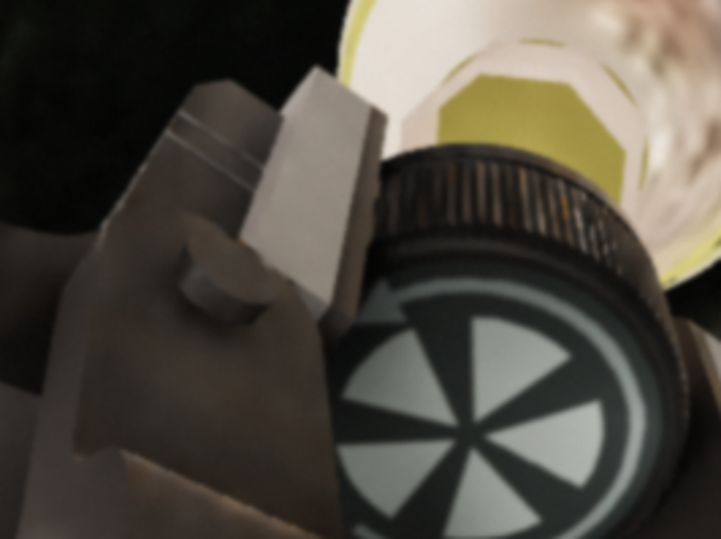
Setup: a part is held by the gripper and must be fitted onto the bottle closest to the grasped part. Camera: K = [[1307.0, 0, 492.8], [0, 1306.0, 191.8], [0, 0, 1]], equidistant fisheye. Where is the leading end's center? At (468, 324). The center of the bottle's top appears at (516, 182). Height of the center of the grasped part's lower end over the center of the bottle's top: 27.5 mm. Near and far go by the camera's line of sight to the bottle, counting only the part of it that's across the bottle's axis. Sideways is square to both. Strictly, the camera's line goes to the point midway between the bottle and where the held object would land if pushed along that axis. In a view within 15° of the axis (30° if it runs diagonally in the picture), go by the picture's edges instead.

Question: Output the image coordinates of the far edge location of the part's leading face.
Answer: (390, 469)
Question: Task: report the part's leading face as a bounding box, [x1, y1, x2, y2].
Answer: [274, 141, 661, 484]
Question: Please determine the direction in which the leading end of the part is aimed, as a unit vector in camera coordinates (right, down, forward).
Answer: [-0.02, -0.38, 0.92]
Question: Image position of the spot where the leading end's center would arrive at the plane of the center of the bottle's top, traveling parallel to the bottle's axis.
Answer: (516, 226)
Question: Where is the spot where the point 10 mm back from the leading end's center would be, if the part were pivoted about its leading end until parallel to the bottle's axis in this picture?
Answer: (444, 373)
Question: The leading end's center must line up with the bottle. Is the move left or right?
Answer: Left
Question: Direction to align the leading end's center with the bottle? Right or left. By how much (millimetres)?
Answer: 2.1 mm left
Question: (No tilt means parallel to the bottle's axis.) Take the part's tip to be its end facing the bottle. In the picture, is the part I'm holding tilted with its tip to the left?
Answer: Yes
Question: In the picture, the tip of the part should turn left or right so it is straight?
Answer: right
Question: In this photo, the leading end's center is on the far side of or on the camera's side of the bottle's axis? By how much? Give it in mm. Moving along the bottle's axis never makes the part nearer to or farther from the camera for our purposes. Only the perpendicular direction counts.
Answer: 4.1 mm to the far side
